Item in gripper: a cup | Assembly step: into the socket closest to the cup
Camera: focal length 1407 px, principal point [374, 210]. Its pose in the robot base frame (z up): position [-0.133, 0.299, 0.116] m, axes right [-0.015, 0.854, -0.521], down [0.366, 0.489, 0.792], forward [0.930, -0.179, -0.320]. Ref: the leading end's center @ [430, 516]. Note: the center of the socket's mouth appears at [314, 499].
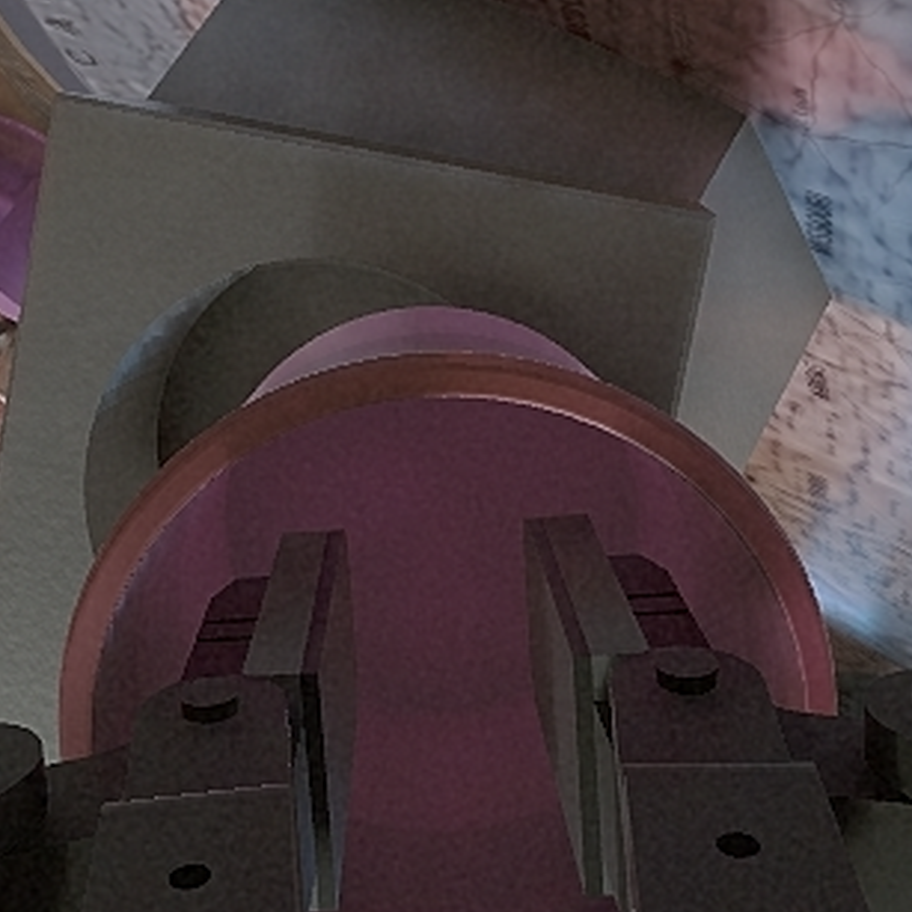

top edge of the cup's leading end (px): [431, 304]
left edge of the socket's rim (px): [83, 490]
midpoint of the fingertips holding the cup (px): [442, 632]
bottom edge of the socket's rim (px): [314, 737]
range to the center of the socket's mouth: 19.6 cm
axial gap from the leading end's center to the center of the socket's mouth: 7.9 mm
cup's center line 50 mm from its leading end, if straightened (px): [362, 657]
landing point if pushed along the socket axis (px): [437, 501]
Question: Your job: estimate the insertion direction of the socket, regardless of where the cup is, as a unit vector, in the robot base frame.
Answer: [0.90, -0.06, -0.44]
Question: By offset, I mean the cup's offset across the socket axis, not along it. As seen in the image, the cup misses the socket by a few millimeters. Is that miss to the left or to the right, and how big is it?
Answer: To the right, 16.9 mm
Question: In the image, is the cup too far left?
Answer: No
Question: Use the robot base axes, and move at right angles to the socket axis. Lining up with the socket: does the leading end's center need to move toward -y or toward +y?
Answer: -y
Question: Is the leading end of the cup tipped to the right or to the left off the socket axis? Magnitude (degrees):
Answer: left, 9°
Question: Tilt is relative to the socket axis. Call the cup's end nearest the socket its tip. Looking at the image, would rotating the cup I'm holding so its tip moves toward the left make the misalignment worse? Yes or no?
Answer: Yes
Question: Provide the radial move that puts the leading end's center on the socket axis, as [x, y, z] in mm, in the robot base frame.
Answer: [3.0, -14.5, 8.1]
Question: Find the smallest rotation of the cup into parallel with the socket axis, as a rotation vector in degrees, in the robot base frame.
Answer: [5, -2, 10]
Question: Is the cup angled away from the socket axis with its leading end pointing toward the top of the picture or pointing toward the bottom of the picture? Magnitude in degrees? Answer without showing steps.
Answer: up, 7°
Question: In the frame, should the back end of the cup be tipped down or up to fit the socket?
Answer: up
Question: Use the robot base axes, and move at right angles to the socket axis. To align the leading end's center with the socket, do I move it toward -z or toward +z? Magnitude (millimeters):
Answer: +z, 8.1 mm
